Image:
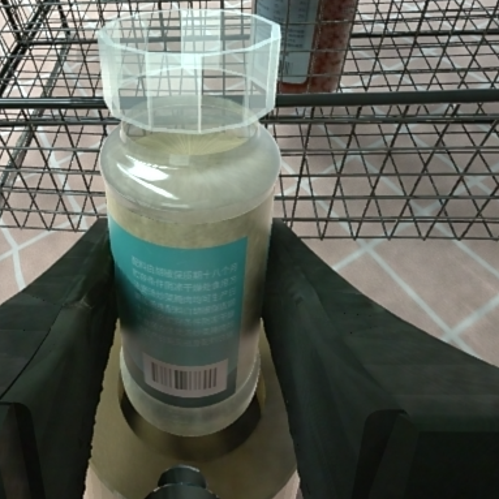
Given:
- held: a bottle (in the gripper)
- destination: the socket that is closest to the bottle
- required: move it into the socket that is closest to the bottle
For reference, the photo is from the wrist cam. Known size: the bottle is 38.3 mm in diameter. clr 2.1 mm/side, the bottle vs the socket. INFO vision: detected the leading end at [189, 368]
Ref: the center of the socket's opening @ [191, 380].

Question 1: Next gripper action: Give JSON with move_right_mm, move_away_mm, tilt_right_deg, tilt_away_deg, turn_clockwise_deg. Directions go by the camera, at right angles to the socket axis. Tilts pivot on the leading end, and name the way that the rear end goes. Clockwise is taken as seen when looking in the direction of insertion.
{"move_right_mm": 0.5, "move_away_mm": 0.4, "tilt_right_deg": 1, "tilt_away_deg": 3, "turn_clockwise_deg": 0}

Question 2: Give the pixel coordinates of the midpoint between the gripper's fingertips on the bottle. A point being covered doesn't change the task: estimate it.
[189, 246]

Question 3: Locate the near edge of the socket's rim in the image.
[188, 461]

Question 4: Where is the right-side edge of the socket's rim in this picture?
[264, 384]

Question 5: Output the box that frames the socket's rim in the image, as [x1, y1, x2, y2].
[117, 321, 265, 460]

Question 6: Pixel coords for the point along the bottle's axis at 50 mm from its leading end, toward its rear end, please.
[189, 232]

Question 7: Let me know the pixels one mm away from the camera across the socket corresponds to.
3.2

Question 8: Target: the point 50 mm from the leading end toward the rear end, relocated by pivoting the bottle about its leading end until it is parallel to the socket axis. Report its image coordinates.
[193, 225]

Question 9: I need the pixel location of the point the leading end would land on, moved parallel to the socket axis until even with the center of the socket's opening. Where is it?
[189, 381]
